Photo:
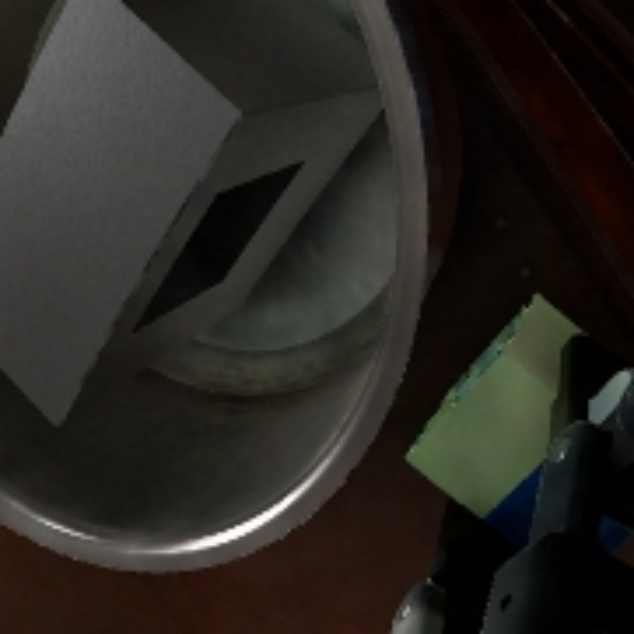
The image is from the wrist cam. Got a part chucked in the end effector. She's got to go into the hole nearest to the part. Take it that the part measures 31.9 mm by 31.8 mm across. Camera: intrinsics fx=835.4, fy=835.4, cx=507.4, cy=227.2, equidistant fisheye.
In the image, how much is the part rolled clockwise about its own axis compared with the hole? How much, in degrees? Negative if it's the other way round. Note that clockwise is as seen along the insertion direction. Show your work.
Across its leading end, its midline runs from [428, 422] to [521, 319]
Matched to the hole, that would run from [427, 423] to [522, 318]
So it's rolled about 2° anticlockwise
Answer: -2
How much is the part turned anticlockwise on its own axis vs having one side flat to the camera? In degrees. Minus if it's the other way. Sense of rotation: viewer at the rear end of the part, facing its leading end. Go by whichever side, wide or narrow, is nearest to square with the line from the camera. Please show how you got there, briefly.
Across its leading end, its midline runs from [428, 422] to [521, 319]
Square to the camera, that would run from [422, 433] to [523, 312]
So it's rolled about 29° anticlockwise
Answer: 29
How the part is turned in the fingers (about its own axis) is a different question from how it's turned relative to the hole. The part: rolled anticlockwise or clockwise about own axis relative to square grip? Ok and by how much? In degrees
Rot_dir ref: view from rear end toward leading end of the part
1° clockwise
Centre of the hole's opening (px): [220, 243]
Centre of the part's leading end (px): [473, 373]
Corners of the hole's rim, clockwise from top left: [217, 193], [306, 159], [223, 280], [130, 335]
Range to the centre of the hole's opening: 16.9 cm
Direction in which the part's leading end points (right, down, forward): [-0.77, -0.64, 0.00]
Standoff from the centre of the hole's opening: 54.8 mm
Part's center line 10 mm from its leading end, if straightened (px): [511, 405]
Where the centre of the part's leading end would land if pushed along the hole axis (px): [269, 194]
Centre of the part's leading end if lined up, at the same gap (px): [428, 427]
